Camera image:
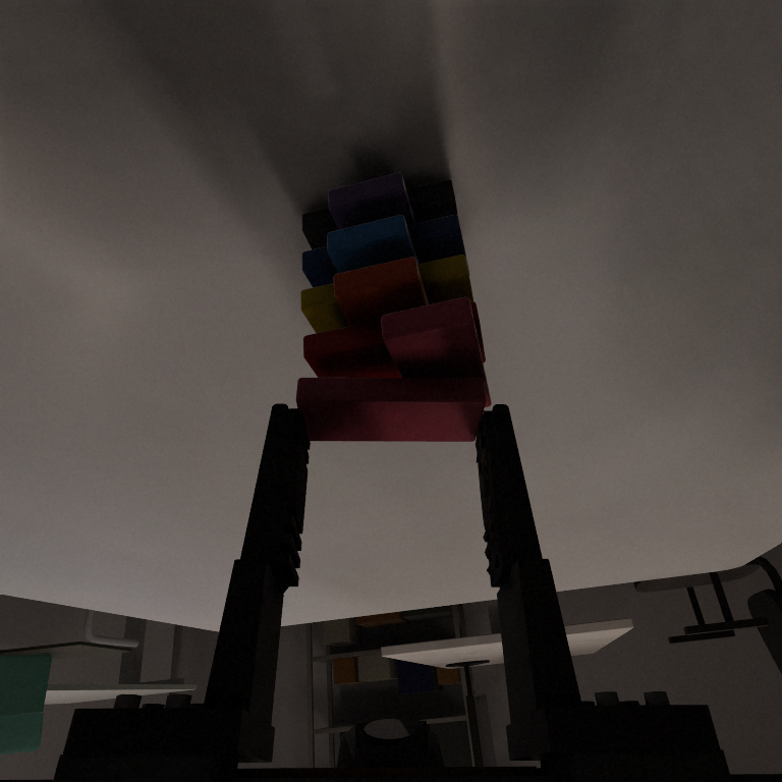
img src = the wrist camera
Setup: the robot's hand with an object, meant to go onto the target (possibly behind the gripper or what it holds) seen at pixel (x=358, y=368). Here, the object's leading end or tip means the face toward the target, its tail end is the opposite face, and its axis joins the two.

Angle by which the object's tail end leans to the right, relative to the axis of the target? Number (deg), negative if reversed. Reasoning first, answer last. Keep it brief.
Leading end at (390, 399)
10 mm back along its center line: (390, 435)
If it were straight, that would be at (394, 436)
The difference has a component of 3.4 px to the left
At about 4.25 px/mm, that's 3.4 / 4.25 = 0.8 mm
Its tail end leans asin(0.8 / 10) = 5° that way, so its leading end points to the right
=> -5
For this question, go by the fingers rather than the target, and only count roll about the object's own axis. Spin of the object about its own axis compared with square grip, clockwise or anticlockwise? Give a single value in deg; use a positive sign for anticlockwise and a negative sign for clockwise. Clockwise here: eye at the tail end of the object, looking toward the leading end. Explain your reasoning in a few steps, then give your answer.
Across its leading end, its midline runs from (302, 398) to (478, 399)
Square in the fingers, that would run from (302, 398) to (478, 399)
So it's rolled about 0°
=> 0
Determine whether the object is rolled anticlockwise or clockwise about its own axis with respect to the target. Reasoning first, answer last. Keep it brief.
Across its leading end, its midline runs from (302, 398) to (478, 399)
Matched to the target, that would run from (307, 409) to (479, 387)
So it's rolled about 14° clockwise
=> clockwise
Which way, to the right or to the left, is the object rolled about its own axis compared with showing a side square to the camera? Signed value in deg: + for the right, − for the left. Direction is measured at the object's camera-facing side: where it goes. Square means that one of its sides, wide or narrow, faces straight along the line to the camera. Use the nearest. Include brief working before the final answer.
Across its leading end, its midline runs from (302, 398) to (478, 399)
Square to the camera, that would run from (302, 399) to (478, 398)
So it's rolled about 1° to the right
=> 1
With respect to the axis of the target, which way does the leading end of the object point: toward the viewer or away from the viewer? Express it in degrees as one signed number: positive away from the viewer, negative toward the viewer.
5
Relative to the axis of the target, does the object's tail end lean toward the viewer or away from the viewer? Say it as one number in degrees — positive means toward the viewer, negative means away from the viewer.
5
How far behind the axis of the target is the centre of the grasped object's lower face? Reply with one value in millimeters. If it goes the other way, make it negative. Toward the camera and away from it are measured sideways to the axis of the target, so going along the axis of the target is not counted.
-0.7
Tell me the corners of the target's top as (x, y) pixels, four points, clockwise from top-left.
(301, 357), (394, 339), (410, 378), (327, 394)
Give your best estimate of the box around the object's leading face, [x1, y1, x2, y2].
[297, 375, 484, 419]
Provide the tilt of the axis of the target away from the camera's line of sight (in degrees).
59°
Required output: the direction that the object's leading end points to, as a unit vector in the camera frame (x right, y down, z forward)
[-0.01, -0.84, 0.55]
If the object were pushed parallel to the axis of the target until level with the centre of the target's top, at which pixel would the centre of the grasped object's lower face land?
(387, 364)
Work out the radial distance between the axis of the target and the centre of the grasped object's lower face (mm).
7.3 mm
